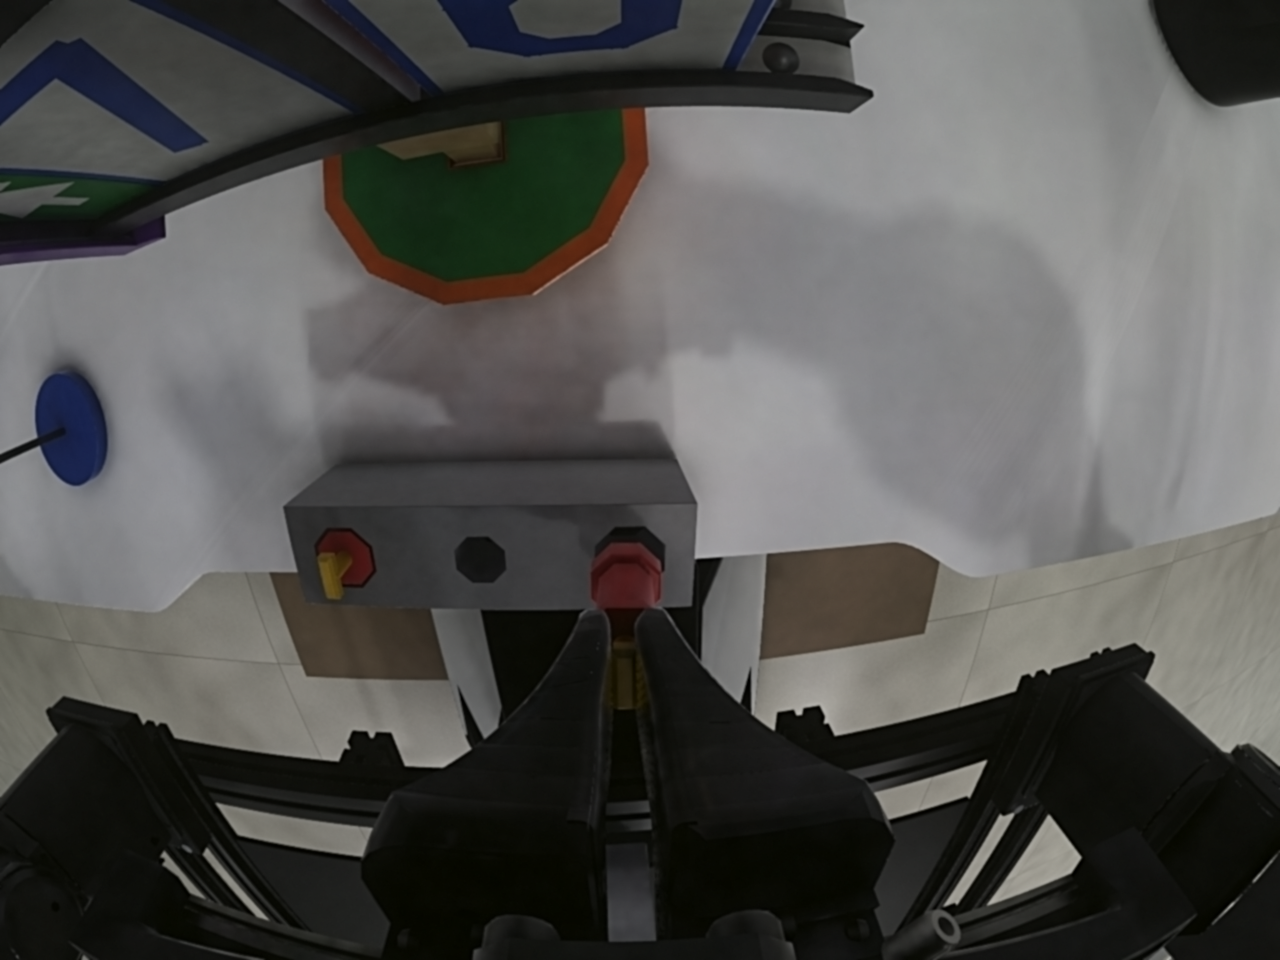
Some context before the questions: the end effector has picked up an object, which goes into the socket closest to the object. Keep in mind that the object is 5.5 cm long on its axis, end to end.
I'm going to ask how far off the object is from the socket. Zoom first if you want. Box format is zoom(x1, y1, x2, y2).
zoom(460, 490, 760, 790)
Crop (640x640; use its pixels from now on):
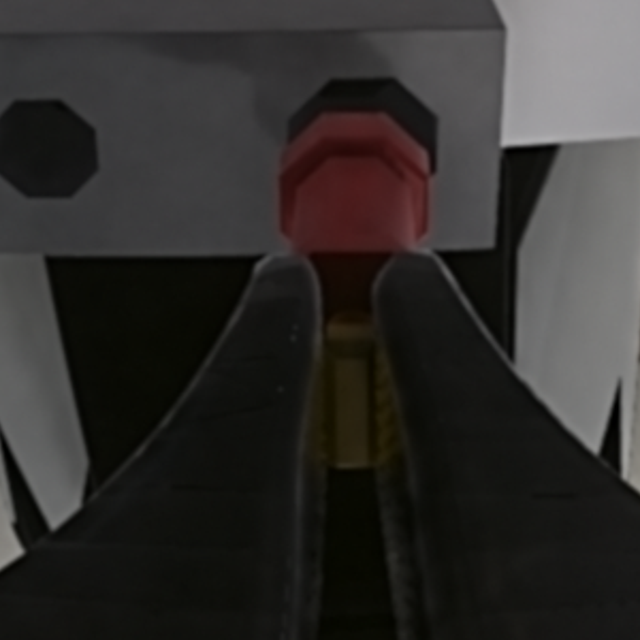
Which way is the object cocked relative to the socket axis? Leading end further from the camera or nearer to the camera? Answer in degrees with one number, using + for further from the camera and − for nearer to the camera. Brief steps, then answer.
Leading end at (354, 177)
50 mm back along its center line: (351, 385)
If it were straight, that would be at (382, 420)
The difference has a component of 36.2 px nearer to the camera
At about 7.91 px/mm, that's 36.2 / 7.91 = 4.6 mm
Its rear end leans asin(4.6 / 50) = 5° that way, so its leading end points further from the camera
Answer: 5
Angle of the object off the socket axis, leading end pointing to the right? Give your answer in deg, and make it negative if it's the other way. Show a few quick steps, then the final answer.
Leading end at (354, 177)
50 mm back along its center line: (351, 385)
If it were straight, that would be at (382, 420)
The difference has a component of 25.9 px to the left
At about 10.42 px/mm, that's 25.9 / 10.42 = 2.5 mm
Its rear end leans asin(2.5 / 50) = 3° that way, so its leading end points to the right
Answer: 3
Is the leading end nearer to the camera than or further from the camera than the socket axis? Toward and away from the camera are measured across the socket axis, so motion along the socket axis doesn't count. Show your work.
Leading end at (354, 177), socket at (362, 146)
Gap along the axis ≈ 12.6 mm
Pushed straight in, it lands at (349, 134)
Its miss has a component of 13.7 px nearer to the camera
Scale that way ≈ 6.25 px/mm
Offset = 13.7 / 6.25 = 2.2 mm
Answer: nearer
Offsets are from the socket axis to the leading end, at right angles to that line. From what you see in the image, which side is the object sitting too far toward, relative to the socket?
The left
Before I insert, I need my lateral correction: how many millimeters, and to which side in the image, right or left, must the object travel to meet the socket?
1.7 mm, right
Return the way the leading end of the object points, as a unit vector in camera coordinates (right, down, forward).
[-0.02, -0.25, 0.97]
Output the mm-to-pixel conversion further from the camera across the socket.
6.2
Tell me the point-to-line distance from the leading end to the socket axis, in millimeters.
2.8 mm
